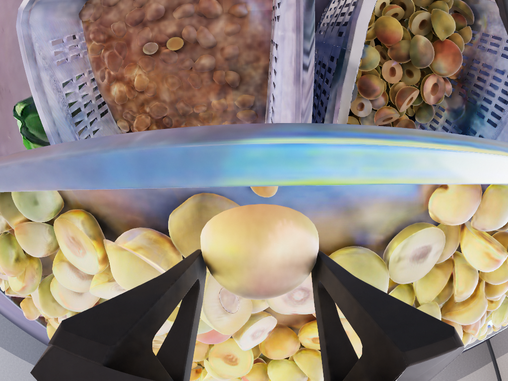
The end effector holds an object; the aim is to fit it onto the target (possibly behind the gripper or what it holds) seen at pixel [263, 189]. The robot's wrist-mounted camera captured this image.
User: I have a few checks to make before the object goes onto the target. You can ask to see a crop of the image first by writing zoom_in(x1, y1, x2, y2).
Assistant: zoom_in(130, 120, 330, 320)
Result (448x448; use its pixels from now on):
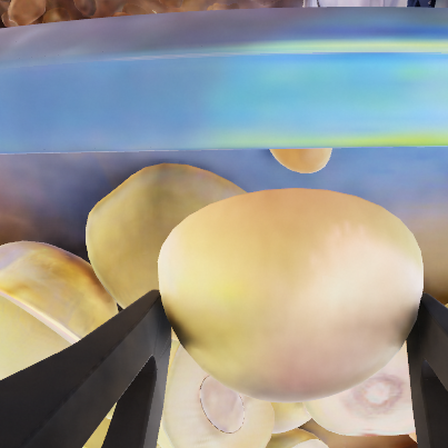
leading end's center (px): (291, 278)
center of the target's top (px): (298, 156)
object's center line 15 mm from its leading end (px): (291, 340)
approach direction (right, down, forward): [0.02, -0.62, 0.78]
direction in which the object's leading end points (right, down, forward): [0.02, -0.68, 0.73]
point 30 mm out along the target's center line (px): (300, 234)
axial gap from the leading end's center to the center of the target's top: 0.0464 m
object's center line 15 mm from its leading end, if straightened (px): (291, 337)
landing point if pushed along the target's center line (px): (291, 145)
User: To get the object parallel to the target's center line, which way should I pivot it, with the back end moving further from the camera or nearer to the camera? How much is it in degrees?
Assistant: 5° nearer
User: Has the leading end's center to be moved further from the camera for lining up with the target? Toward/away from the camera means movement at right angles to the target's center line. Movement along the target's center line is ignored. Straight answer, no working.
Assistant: yes
